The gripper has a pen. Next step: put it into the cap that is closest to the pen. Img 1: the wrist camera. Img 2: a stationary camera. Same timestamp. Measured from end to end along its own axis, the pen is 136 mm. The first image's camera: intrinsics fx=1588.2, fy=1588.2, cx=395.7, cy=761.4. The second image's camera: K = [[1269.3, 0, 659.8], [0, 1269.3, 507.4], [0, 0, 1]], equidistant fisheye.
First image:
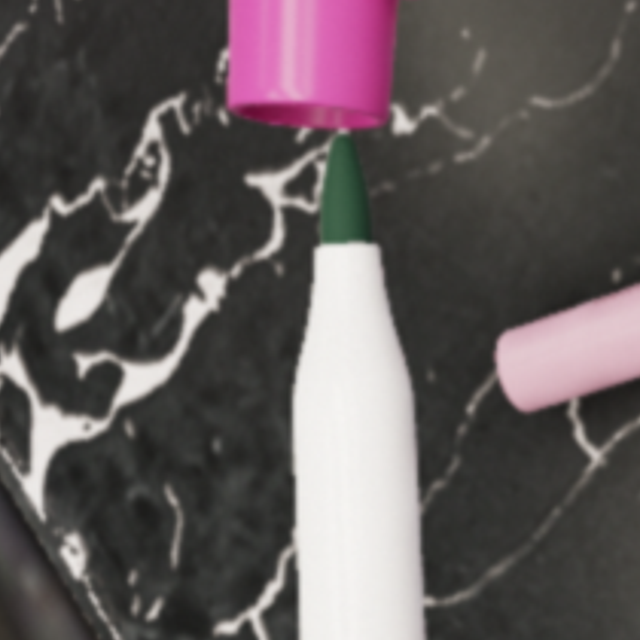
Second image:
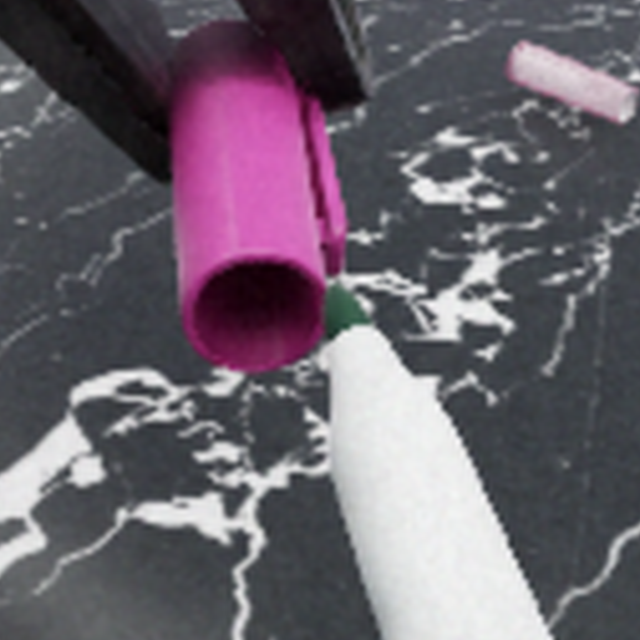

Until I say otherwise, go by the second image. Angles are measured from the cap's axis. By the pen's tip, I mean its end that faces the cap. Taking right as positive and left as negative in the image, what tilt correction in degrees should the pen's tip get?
5°
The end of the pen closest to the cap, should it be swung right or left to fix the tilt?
It should be swung right.
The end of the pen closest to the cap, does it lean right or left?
It leans left.
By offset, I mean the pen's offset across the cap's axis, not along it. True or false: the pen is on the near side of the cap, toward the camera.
True
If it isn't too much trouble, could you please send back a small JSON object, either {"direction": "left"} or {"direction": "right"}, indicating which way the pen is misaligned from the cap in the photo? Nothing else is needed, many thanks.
{"direction": "right"}
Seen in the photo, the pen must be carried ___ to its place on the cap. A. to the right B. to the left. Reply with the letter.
B
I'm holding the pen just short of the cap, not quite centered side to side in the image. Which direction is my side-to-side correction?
Leftward.
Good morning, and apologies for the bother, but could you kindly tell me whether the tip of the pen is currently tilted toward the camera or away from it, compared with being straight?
Toward
